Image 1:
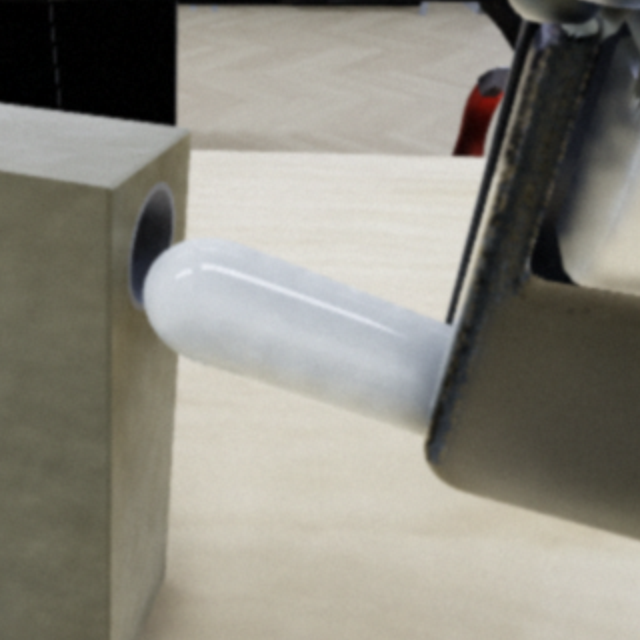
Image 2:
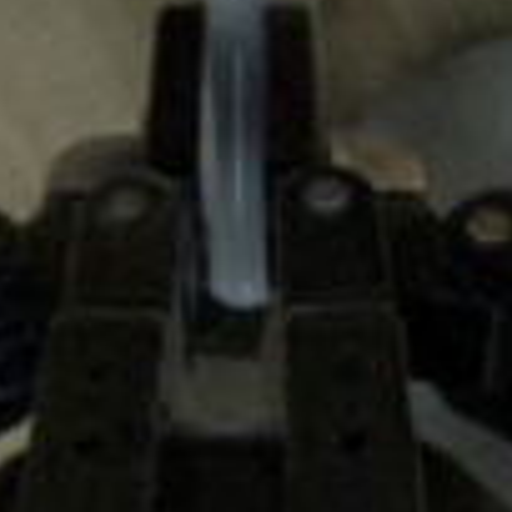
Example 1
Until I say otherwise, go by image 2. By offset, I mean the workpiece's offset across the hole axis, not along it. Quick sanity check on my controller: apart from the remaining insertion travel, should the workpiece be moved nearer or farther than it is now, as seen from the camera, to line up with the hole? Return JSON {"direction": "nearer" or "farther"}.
{"direction": "farther"}
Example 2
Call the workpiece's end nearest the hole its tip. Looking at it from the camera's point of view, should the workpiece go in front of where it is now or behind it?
behind
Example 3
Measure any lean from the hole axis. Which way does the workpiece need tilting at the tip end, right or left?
Right
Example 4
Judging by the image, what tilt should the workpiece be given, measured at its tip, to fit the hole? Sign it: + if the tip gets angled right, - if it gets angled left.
6°
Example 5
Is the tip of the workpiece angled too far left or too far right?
Too far left
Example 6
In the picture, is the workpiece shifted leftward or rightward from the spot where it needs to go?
It's shifted rightward.
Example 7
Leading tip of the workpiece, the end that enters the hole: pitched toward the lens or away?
Toward the lens
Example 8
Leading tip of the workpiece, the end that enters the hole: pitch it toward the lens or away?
Away
